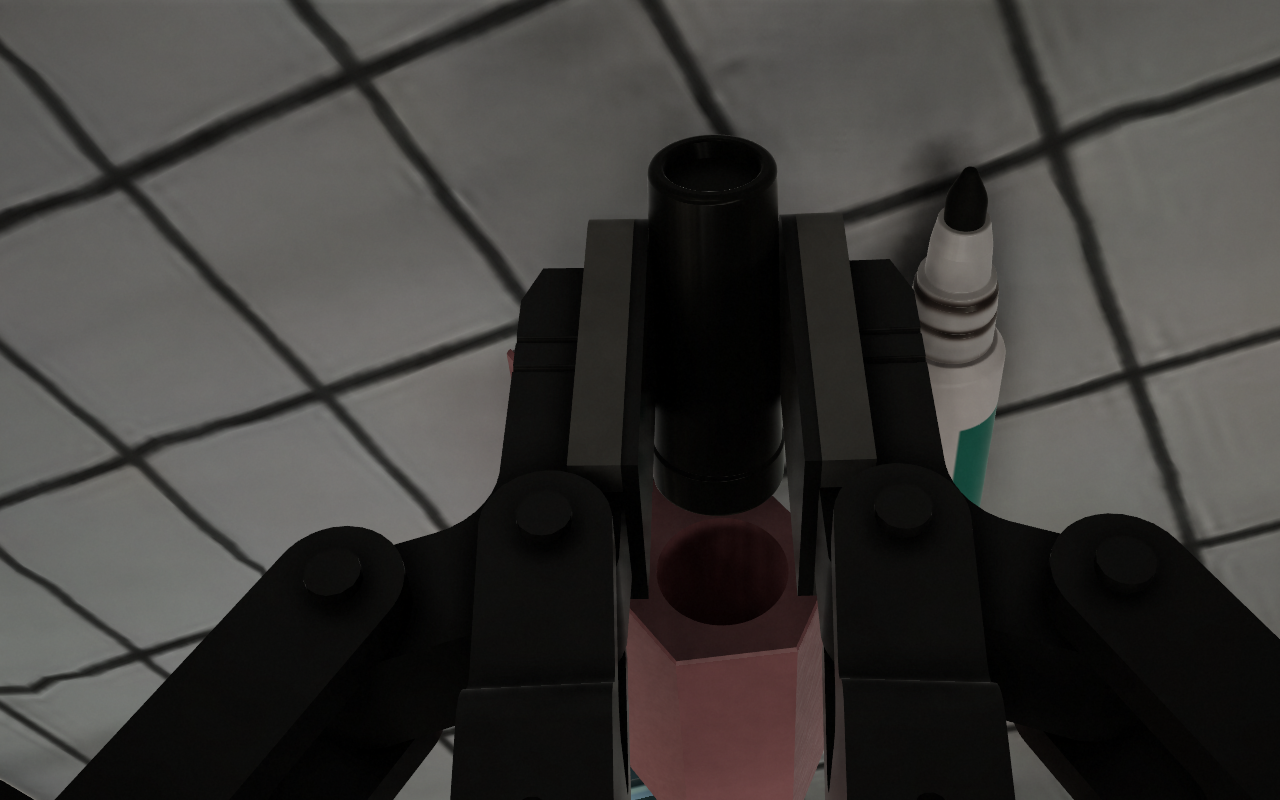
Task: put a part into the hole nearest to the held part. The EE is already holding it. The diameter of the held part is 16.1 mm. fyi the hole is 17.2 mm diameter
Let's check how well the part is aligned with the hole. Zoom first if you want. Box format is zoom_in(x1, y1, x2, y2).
zoom_in(270, 60, 1000, 790)
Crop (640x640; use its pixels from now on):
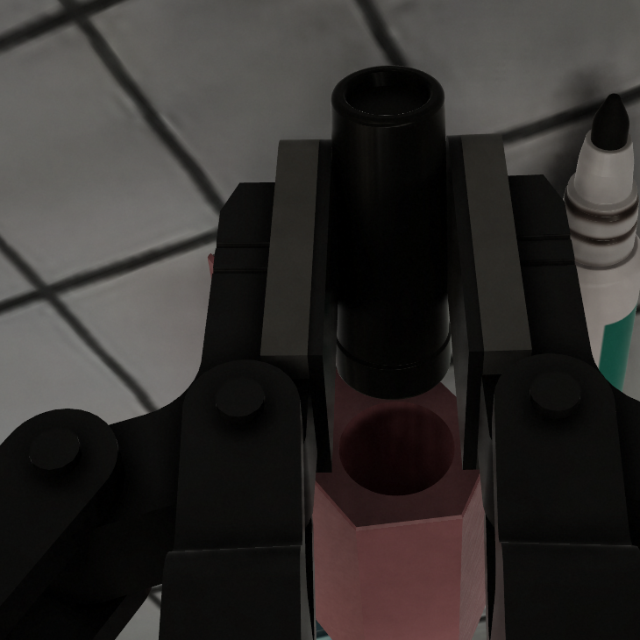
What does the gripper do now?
Tilt the part's back end 8° to the near side, pivoting on its leading end. Shift the part 2.7 mm to the near side. Then guide it straight in.
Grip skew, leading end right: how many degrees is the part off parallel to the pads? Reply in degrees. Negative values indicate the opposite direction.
0
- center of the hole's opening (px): (396, 447)
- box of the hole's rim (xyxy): [338, 401, 454, 495]
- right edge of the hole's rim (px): (454, 445)
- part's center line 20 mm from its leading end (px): (390, 249)
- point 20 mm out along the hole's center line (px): (393, 360)
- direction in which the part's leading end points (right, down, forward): [0.05, 0.77, 0.64]
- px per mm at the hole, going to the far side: 5.5
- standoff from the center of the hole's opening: 16.5 mm
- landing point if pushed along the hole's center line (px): (395, 432)
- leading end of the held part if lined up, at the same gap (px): (394, 376)
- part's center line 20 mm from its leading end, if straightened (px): (389, 262)
